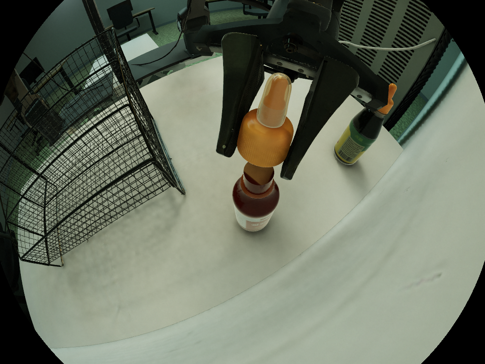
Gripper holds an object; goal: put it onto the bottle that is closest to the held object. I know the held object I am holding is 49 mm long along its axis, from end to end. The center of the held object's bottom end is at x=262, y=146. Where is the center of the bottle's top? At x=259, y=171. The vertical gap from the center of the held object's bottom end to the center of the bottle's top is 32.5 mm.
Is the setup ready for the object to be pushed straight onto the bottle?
Not yet. Swing the object's upper end 5.6 degrees left and 7.3 degrees towards the camera, pivoting on its leading end. Then guide it straight on.
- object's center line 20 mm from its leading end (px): x=269, y=123
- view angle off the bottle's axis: 28.9 degrees
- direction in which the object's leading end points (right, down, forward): [-0.11, 0.52, 0.85]
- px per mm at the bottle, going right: 1.3
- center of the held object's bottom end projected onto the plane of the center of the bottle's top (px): x=259, y=171
